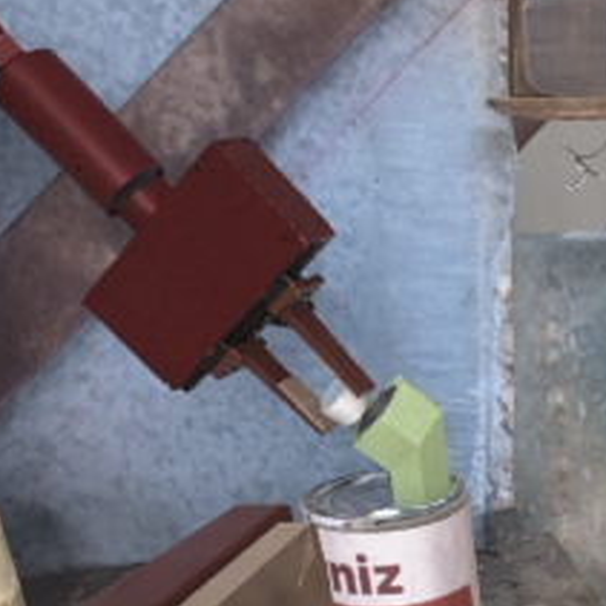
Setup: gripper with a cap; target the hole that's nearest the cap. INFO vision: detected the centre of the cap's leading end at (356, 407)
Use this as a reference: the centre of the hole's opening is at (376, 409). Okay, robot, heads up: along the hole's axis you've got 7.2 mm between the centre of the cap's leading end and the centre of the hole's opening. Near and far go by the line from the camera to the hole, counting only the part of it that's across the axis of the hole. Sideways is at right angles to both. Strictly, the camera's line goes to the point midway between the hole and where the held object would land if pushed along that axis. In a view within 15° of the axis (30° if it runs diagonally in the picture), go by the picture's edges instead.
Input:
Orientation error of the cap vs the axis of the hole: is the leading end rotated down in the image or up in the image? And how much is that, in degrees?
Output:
Up, 4°
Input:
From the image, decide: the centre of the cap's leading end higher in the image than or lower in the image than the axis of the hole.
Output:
Lower
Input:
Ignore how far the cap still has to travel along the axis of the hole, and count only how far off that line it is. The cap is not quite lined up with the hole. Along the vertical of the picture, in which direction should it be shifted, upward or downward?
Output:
Upward
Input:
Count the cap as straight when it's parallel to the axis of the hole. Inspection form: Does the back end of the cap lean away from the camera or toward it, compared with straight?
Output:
The back end leans 8° toward the camera.
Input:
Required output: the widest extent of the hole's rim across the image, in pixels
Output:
50 px
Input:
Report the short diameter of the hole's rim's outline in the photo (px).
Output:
11 px
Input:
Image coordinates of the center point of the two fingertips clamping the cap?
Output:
(347, 409)
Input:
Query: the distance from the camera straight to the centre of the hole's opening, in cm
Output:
78.0 cm
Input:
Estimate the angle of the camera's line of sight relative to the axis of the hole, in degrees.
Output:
78°
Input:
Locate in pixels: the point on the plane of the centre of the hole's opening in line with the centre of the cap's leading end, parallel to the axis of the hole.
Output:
(365, 414)
